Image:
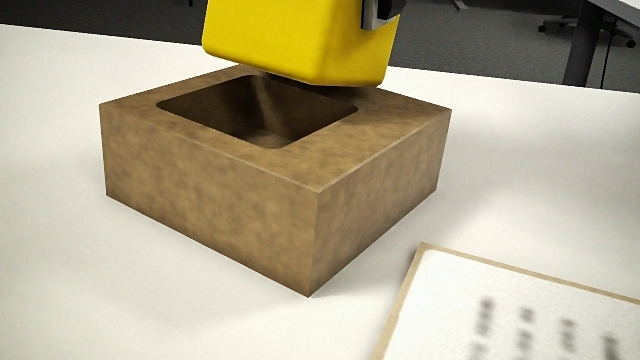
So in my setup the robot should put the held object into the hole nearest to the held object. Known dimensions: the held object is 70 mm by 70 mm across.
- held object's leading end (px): (294, 72)
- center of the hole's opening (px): (260, 106)
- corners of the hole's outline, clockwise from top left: (149, 104), (251, 73), (363, 108), (273, 151)
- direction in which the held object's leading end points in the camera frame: [-0.21, 0.94, 0.25]
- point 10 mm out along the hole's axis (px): (261, 86)
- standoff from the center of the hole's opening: 10.2 mm
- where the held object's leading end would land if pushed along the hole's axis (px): (292, 91)
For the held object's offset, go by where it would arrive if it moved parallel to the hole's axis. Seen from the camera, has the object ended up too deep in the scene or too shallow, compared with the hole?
Too deep
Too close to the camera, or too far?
Too far.
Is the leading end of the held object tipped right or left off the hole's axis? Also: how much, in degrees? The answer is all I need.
left, 8°
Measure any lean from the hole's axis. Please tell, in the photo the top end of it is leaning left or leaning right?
right
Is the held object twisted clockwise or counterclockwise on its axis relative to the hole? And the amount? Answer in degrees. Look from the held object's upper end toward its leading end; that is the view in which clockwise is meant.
counterclockwise, 1°
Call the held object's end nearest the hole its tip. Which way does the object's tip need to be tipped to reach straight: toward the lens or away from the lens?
Away from the lens, by 12°.
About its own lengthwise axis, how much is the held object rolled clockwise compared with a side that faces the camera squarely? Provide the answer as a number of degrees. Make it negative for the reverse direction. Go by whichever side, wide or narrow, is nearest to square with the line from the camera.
33
